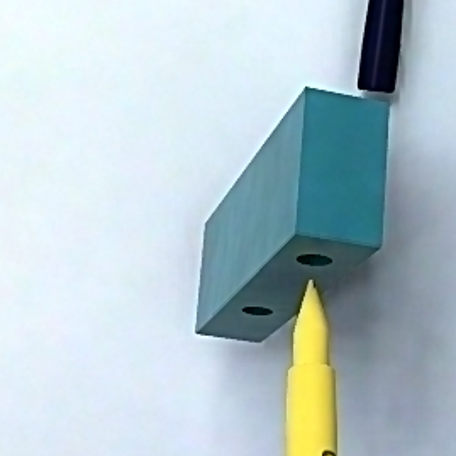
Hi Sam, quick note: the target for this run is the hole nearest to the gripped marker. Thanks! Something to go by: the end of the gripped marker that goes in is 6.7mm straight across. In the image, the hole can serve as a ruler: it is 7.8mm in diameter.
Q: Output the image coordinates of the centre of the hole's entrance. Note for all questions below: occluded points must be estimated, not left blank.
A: (314, 260)

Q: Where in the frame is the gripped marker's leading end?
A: (311, 279)

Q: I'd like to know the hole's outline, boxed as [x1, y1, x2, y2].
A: [296, 254, 332, 265]

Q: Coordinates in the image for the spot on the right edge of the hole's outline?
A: (332, 261)

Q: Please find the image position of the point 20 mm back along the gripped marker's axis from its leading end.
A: (311, 363)

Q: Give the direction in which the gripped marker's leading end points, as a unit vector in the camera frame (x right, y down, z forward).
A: [0.01, -0.92, 0.40]

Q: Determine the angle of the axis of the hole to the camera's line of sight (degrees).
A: 72

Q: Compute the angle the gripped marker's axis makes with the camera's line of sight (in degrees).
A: 63

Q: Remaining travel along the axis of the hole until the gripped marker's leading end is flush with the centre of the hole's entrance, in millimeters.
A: 2.4 mm

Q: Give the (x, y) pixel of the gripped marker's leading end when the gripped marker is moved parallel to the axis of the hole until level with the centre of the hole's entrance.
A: (312, 268)

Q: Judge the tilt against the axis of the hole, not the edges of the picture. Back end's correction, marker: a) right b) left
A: b

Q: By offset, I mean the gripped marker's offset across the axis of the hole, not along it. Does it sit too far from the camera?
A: Yes.

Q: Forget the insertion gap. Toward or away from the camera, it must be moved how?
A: Toward the camera

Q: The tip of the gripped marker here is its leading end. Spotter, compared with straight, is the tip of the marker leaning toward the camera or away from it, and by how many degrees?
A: Away from the camera, 10°

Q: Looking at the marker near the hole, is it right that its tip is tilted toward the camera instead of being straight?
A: No
